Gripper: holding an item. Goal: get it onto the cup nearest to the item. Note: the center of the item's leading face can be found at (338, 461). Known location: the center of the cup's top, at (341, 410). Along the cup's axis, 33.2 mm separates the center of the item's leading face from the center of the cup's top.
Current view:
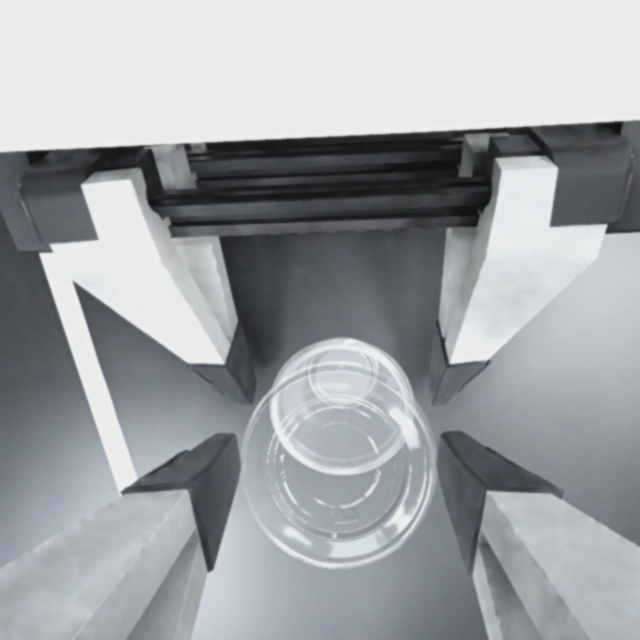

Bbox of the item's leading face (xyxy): [240, 361, 436, 567]
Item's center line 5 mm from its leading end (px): (337, 463)
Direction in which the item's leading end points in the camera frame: [0.06, 0.15, 0.99]
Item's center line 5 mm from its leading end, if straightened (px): (337, 472)
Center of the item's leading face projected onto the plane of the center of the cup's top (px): (340, 408)
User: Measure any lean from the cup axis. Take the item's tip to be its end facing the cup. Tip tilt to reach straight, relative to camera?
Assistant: 22° toward the camera.
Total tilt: 22°
